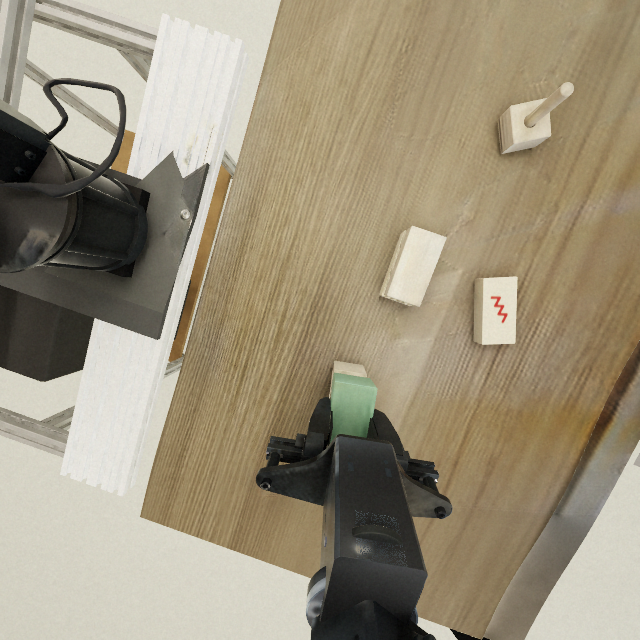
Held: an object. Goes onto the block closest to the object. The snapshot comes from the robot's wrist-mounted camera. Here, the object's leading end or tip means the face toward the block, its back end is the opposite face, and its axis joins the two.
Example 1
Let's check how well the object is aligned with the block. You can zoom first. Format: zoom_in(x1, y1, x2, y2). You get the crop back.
zoom_in(250, 330, 400, 480)
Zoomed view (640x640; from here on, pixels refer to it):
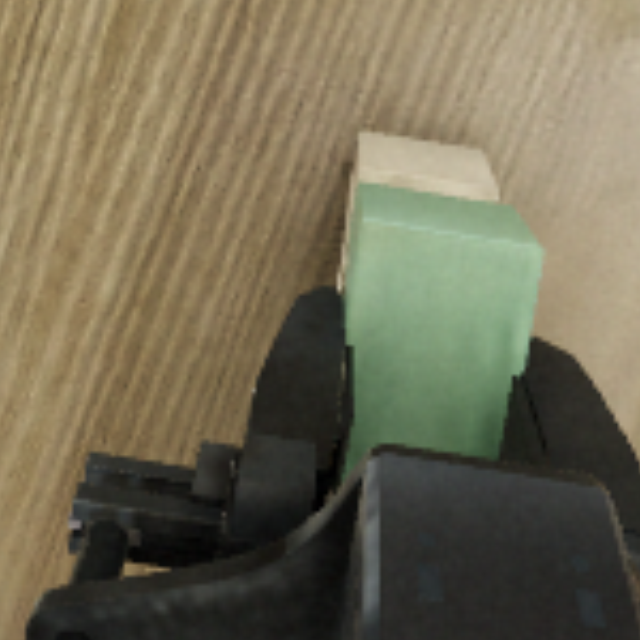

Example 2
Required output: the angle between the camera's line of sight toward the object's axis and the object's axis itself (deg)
22.1°

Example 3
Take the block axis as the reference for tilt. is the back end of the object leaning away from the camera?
no

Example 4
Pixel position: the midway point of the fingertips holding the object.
(416, 369)

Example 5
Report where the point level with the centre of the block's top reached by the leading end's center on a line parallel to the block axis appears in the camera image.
(405, 298)

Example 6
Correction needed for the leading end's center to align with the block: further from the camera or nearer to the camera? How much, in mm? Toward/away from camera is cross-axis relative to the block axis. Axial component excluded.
further, 4.3 mm

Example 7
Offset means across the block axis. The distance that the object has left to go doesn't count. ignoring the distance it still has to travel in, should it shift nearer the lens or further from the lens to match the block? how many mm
further from the lens, 4.3 mm

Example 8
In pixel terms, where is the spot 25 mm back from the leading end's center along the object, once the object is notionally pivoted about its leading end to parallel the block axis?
(417, 417)

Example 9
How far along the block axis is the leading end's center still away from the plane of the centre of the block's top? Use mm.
21.8 mm

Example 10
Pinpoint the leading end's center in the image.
(410, 347)

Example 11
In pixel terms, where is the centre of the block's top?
(406, 317)

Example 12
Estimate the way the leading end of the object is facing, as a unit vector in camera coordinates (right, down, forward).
[0.03, -0.04, 1.00]

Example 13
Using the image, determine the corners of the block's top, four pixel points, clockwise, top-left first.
(357, 166), (501, 188), (452, 465), (314, 442)

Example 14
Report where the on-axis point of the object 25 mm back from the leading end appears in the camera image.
(421, 405)

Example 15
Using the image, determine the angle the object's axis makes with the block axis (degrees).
5.0°
